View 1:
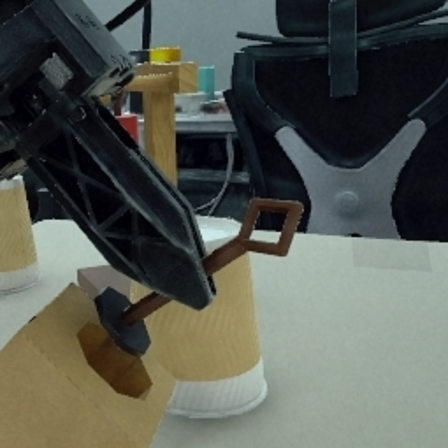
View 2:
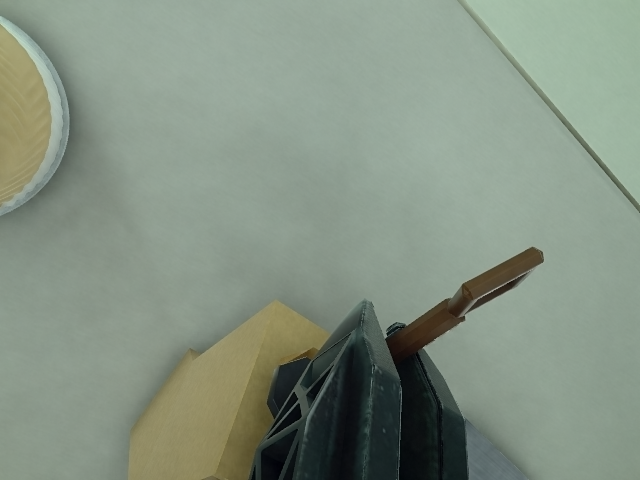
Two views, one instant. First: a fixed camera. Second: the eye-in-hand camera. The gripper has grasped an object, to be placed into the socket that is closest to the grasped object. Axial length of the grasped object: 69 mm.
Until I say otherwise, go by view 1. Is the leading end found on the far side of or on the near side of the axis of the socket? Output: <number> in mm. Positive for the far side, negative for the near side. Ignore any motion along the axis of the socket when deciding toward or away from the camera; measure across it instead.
6.0

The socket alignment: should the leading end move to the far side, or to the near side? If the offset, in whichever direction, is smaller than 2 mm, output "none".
near side

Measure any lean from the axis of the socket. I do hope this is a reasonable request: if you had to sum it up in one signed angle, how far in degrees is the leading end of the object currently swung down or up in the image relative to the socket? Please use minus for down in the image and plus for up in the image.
+11°
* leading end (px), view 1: [119, 323]
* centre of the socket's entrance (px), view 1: [115, 359]
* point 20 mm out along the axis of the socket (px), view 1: [155, 320]
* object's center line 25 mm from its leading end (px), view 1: [179, 284]
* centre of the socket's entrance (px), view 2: [318, 404]
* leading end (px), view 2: [308, 408]
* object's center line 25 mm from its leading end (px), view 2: [376, 363]
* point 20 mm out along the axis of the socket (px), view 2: [365, 383]
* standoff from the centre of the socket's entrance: 7.6 mm
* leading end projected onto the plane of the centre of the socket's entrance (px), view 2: [292, 416]
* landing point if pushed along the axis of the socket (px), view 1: [105, 337]
